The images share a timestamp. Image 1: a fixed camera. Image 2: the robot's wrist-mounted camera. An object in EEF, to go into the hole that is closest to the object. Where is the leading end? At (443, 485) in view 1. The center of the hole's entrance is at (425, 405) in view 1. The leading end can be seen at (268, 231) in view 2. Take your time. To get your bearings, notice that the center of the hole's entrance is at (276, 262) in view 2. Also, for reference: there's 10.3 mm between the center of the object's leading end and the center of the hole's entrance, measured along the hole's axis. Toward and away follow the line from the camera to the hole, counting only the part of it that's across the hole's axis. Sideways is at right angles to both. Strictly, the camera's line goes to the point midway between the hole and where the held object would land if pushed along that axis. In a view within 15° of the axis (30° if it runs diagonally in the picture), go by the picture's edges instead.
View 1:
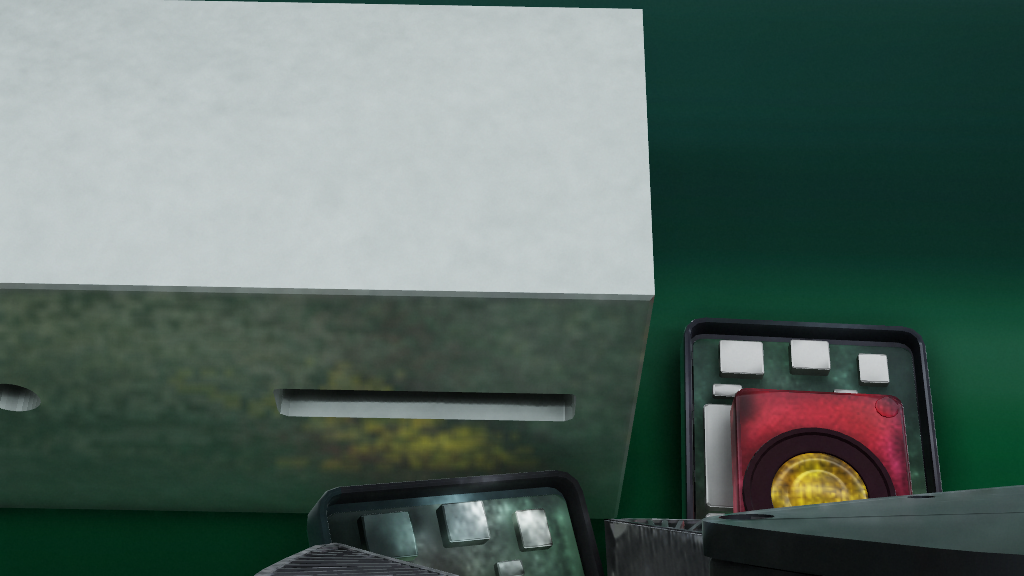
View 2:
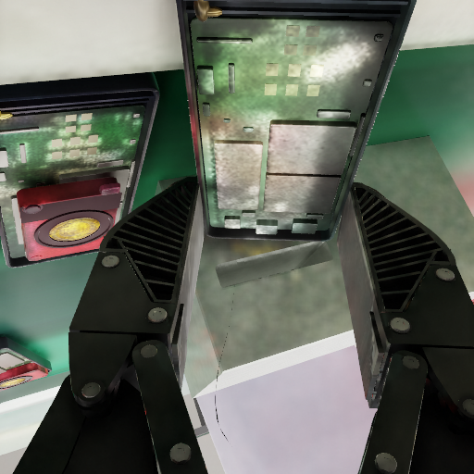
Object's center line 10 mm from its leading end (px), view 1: (455, 540)
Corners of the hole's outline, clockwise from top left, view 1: (272, 388), (576, 394), (573, 421), (279, 416)
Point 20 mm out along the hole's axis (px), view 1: (419, 512)
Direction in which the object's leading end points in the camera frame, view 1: [-0.23, -0.88, 0.43]
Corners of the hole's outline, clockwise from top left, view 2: (213, 265), (325, 238), (334, 259), (221, 288)
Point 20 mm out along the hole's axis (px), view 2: (293, 241)
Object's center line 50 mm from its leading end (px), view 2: (275, 155)
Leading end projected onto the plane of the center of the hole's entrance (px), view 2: (260, 242)
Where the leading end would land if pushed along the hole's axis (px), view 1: (445, 432)
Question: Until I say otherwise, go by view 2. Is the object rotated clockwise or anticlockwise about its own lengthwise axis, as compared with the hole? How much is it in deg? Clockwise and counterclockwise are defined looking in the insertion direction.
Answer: Clockwise, 22 degrees
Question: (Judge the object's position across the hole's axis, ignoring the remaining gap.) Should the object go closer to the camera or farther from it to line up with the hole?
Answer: Closer
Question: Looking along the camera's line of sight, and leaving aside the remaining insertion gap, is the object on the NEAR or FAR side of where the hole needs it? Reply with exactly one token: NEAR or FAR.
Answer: FAR
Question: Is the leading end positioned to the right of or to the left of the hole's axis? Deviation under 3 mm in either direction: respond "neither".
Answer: Left
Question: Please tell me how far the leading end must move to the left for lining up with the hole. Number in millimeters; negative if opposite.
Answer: -10.0
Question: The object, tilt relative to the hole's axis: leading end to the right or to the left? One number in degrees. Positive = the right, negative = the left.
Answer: 13
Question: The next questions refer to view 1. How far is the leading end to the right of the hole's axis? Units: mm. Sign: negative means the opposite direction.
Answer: 3.7
